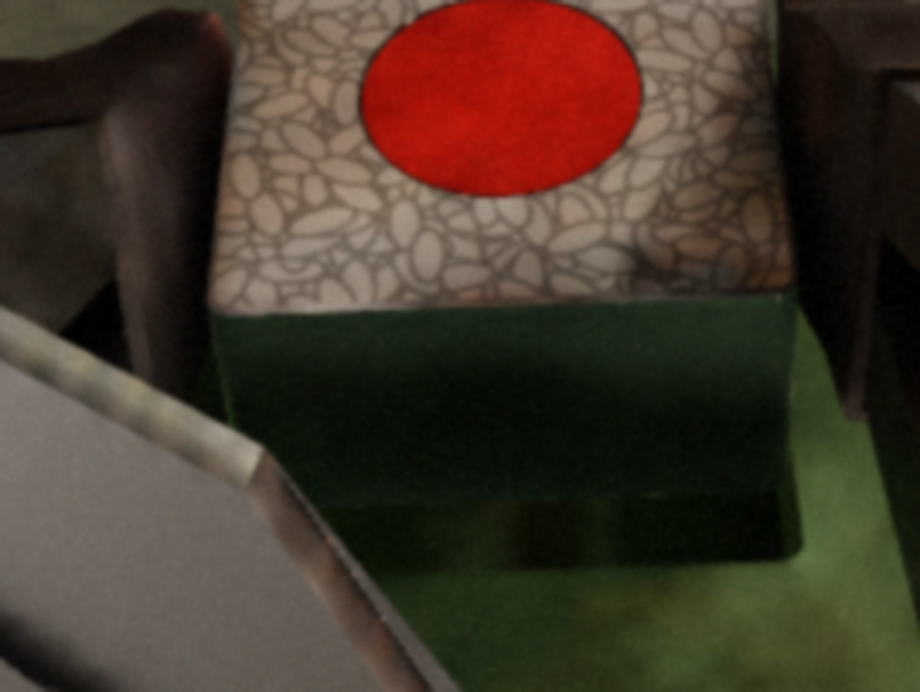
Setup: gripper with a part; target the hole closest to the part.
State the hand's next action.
Swing the part's rear end 4° to the far side, pivoting on its leading end. Move the part 4 mm to the near side. Then slide it straight in.
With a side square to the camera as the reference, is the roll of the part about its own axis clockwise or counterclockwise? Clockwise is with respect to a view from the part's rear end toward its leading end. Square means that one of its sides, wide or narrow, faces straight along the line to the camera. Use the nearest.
Clockwise
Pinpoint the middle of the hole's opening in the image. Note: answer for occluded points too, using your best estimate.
(515, 357)
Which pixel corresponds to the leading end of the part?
(513, 293)
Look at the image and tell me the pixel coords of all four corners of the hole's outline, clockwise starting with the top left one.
(272, 187), (754, 169), (806, 560), (230, 581)
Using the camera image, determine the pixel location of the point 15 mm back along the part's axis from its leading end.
(504, 148)
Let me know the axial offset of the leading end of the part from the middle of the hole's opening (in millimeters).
2
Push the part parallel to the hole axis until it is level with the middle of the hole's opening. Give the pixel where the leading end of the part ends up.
(515, 313)
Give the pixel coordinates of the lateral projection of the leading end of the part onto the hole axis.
(514, 337)
